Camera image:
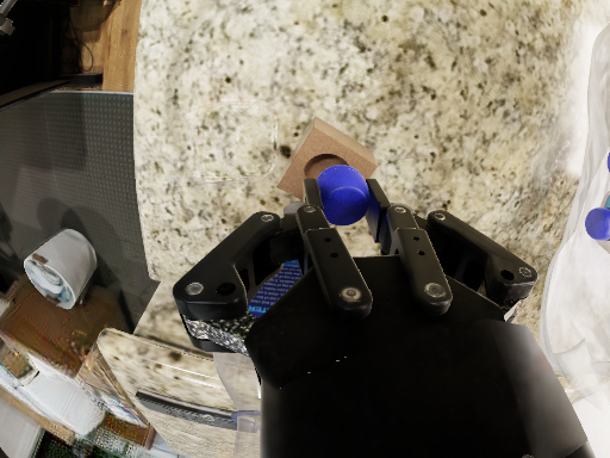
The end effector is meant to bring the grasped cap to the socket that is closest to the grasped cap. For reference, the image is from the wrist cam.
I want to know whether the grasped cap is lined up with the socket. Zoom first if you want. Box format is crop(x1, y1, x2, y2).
crop(270, 100, 410, 240)
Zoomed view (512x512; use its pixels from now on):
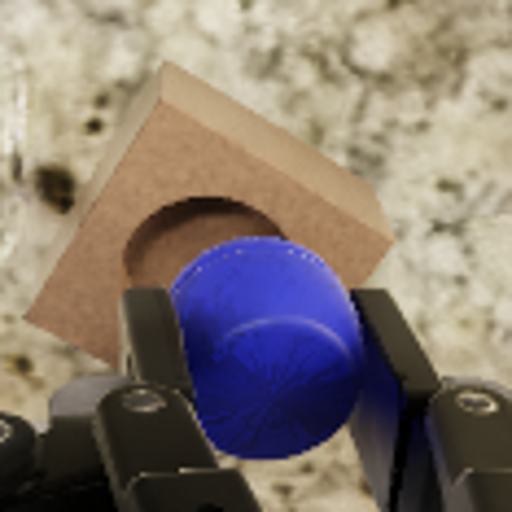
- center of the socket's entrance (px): (208,280)
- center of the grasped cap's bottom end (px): (252,313)
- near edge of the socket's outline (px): (201,196)
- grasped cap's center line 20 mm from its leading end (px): (269,382)
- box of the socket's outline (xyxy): [118, 195, 298, 359]
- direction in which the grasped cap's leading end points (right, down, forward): [-0.03, -0.63, 0.78]
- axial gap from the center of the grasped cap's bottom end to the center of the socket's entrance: 18 mm
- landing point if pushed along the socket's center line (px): (247,269)
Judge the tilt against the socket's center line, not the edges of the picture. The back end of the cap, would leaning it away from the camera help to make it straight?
No
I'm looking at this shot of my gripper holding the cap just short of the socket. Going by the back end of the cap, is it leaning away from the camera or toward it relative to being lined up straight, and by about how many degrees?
Away from the camera, 5°
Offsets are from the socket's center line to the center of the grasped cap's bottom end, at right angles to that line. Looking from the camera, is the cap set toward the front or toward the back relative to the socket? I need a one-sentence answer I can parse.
It is set toward the front.
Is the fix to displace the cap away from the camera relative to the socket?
Yes
